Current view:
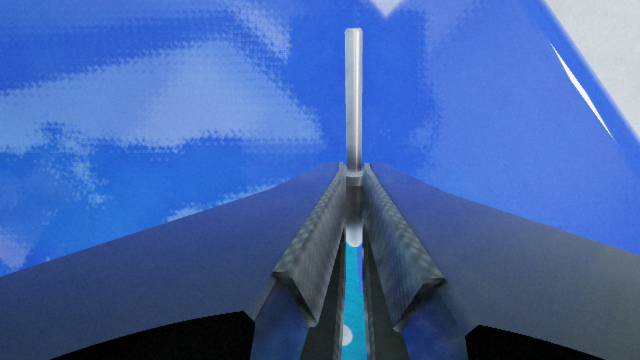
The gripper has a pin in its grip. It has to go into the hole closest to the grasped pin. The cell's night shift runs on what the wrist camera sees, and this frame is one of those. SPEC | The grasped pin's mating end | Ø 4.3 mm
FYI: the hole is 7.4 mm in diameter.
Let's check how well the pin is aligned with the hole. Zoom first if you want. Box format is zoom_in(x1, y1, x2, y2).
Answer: zoom_in(190, 60, 490, 360)
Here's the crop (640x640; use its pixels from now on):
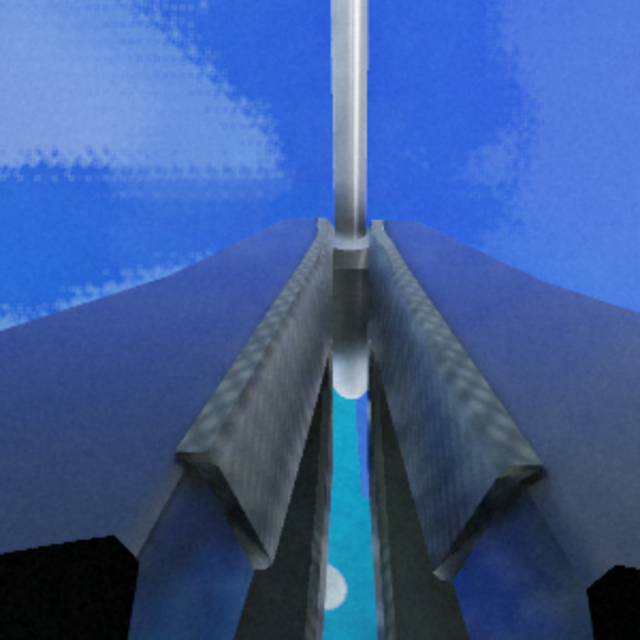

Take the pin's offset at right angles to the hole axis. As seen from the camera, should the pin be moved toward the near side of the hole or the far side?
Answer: far

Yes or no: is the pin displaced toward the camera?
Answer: Yes

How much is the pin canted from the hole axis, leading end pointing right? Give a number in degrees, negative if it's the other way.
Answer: 8.7

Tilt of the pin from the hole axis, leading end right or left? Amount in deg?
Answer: right, 8.7 degrees
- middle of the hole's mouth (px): (319, 585)
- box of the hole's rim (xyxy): [292, 563, 345, 608]
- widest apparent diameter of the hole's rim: 53 px
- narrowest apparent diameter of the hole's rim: 44 px
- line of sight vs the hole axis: 39.4 degrees
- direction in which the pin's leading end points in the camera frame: [0.05, 0.90, 0.44]
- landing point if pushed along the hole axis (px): (311, 605)
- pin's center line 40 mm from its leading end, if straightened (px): (417, 33)
